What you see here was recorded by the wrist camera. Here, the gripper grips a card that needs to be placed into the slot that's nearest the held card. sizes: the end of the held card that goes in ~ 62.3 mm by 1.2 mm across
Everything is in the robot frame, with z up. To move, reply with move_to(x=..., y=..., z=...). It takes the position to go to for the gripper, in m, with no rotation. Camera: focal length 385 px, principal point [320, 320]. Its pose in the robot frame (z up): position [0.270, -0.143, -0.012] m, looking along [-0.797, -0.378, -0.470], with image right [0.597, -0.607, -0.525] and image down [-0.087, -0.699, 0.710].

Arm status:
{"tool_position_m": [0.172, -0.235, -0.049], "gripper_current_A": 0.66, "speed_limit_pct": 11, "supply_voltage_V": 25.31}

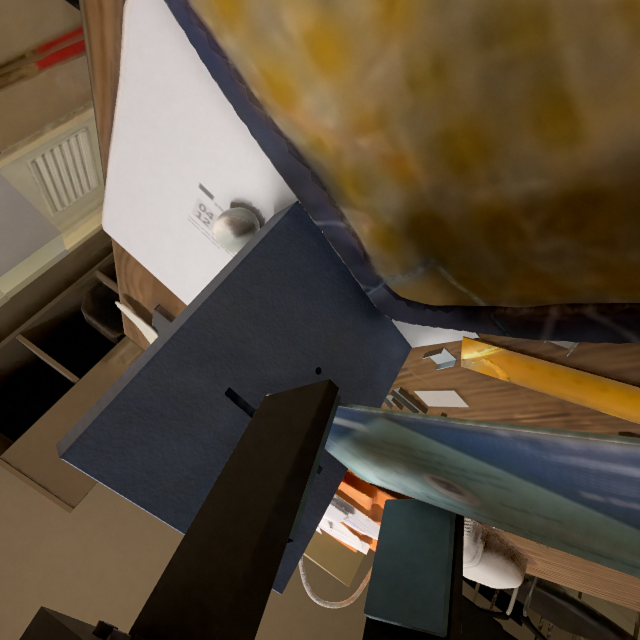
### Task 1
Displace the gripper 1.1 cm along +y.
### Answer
move_to(x=0.172, y=-0.224, z=-0.049)
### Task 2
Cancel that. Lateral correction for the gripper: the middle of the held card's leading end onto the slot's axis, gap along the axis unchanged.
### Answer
move_to(x=0.172, y=-0.234, z=-0.046)
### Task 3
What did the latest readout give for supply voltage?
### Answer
25.31 V
